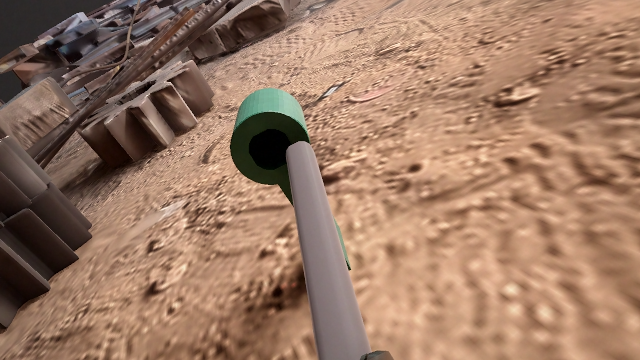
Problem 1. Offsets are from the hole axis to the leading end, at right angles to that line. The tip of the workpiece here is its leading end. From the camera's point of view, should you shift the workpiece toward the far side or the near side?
The far side

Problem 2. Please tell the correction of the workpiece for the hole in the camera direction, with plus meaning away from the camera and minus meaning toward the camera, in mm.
+1 mm

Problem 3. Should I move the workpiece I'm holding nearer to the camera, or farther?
I should move it farther.

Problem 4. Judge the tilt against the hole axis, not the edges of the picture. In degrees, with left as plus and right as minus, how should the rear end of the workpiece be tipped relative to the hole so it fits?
+2°

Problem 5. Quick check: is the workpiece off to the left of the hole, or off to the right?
It's off to the right.

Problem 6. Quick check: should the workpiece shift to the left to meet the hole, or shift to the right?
It should shift to the left.

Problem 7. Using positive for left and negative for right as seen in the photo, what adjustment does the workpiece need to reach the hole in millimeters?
+10 mm

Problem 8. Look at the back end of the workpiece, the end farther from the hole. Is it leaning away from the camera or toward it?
Away

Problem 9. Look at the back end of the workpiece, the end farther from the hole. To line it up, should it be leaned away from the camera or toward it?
Toward it
